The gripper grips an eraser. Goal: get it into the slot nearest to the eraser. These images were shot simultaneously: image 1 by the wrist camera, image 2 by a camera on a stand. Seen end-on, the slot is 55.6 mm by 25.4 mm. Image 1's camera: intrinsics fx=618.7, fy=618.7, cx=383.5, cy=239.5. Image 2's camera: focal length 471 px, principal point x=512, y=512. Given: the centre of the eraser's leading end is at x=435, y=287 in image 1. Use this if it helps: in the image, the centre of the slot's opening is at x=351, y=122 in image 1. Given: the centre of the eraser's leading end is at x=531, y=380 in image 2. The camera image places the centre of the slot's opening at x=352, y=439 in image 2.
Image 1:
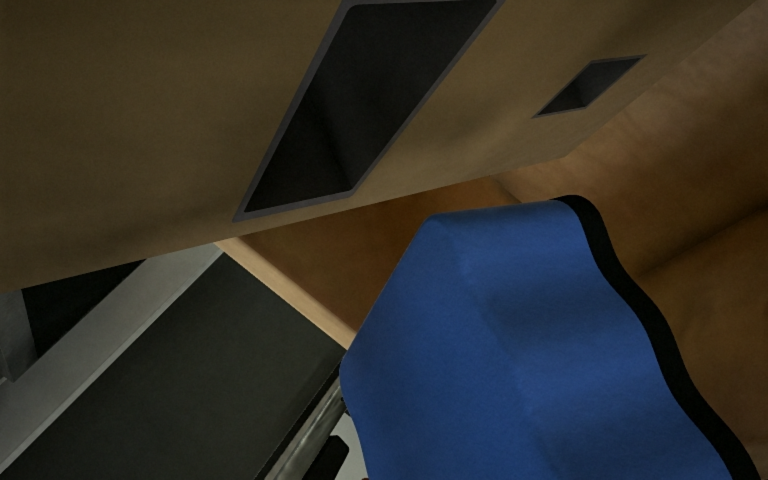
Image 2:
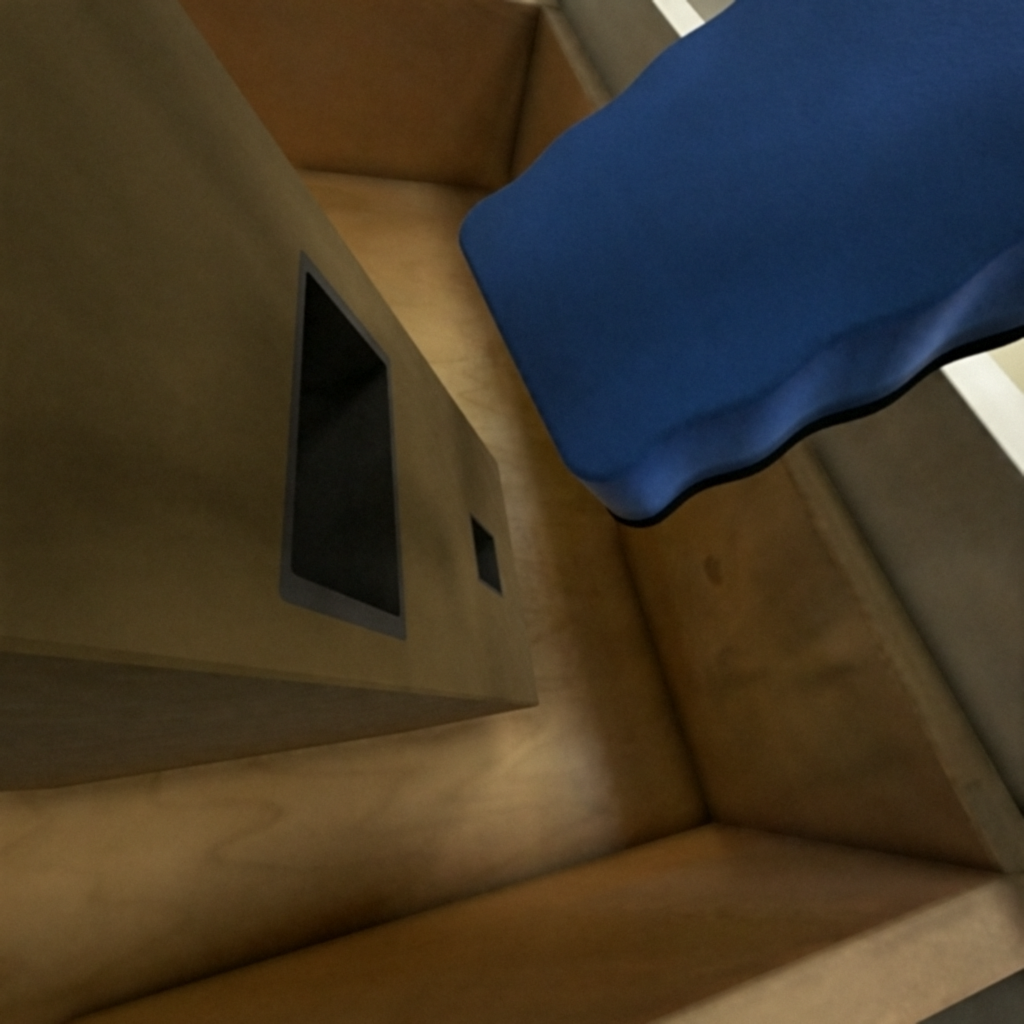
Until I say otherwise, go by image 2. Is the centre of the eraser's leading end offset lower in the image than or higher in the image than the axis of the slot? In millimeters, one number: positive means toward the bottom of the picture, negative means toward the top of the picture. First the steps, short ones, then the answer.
Leading end at x=531, y=380, slot at x=352, y=439
Gap along the axis ≈ 31.3 mm
Pushed straight in, it lands at x=354, y=442
Its miss has a component of 2.8 px toward the bottom of the picture
Scale that way ≈ 6.19 px/mm
Offset = 2.8 / 6.19 = 0.5 mm
=> 0.5
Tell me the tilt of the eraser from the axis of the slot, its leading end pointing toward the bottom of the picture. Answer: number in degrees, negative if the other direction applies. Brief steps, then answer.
Leading end at x=531, y=380
50 mm back along its center line: x=874, y=155
If it were straight, that would be at x=891, y=255
The difference has a component of 101.5 px toward the top of the picture
At about 8.47 px/mm, that's 101.5 / 8.47 = 12.0 mm
Its tail end leans asin(12.0 / 50) = 14° that way, so its leading end points toward the bottom of the picture
=> 14
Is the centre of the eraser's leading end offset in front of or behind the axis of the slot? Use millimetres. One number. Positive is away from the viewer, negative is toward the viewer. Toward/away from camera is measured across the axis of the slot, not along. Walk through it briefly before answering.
Image 2: leading end at x=531, y=380, slot at x=352, y=439
Image 1: leading end at x=435, y=287, slot at x=351, y=122
Let g be the gap along the axis, d the offset away from image 2's camera, and s the offset downward in image 2
s ≈ 0.5 mm
In image 2 it looks 28.1 mm out along the axis: 0.89 g + 0.45 d = 28.1
In image 1 it looks 0.4 mm across the axis (right is positive): 1.0 d + 0.08 s = 0.4
Solving: g = 31.4 mm, d = 0.4 mm
=> 0.4
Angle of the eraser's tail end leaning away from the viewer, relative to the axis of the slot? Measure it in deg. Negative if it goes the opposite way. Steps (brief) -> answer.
If it were straight, the eraser would be seen about 85° from end-on
It's seen about 83° from end-on
Its tail end leans 85 - 83 = 2° toward the viewer, so its leading end points away from the viewer
=> -2
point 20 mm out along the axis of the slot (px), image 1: x=402, y=225
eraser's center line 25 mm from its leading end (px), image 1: x=502, y=443
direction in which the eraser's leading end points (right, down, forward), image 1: [-0.33, -0.82, 0.47]
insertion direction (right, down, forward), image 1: [-0.42, -0.87, 0.25]
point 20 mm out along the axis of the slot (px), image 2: x=463, y=401
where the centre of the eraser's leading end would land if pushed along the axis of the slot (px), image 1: x=354, y=122
